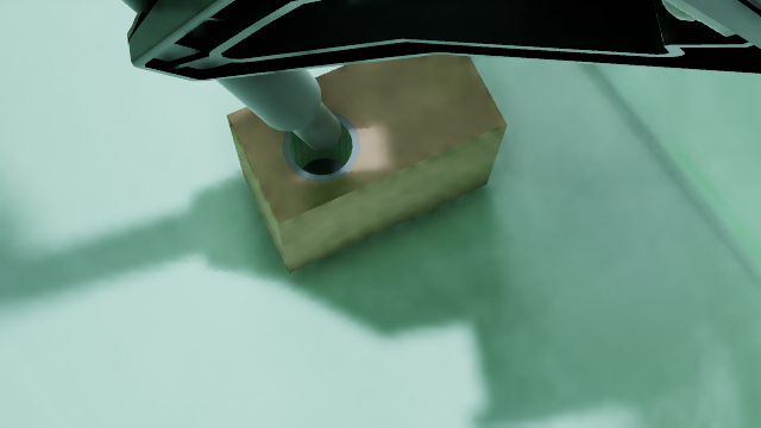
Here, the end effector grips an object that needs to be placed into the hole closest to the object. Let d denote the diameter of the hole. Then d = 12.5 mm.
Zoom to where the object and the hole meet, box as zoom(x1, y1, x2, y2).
zoom(190, 0, 420, 230)
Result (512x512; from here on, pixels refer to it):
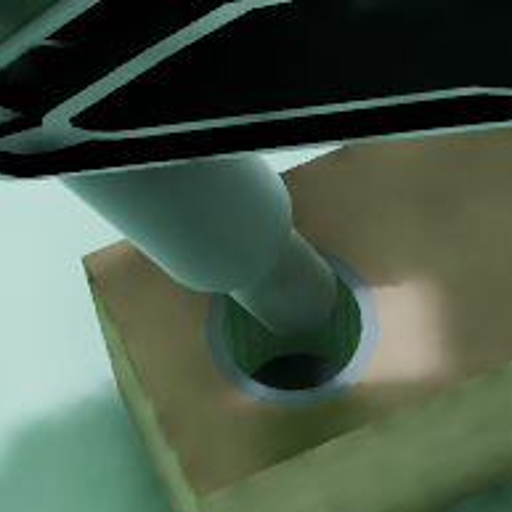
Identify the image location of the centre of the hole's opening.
(292, 325)
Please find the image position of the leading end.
(297, 295)
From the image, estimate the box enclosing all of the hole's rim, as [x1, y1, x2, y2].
[222, 260, 362, 390]
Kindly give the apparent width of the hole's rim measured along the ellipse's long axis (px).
140
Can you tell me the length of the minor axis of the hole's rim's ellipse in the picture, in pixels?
129
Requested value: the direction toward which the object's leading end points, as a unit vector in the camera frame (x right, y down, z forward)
[0.21, 0.18, 0.96]
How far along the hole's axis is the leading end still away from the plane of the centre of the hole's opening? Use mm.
3.3 mm
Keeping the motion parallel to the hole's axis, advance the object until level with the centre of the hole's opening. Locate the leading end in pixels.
(298, 309)
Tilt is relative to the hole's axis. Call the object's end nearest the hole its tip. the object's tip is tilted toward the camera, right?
no
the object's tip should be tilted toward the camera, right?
yes
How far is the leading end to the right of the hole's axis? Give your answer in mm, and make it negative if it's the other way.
0.6
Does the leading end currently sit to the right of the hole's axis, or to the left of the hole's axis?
right
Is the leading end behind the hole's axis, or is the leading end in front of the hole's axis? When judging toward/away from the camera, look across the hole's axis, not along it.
behind
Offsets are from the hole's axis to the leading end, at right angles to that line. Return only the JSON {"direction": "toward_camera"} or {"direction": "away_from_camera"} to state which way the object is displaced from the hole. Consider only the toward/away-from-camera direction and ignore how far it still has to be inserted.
{"direction": "away_from_camera"}
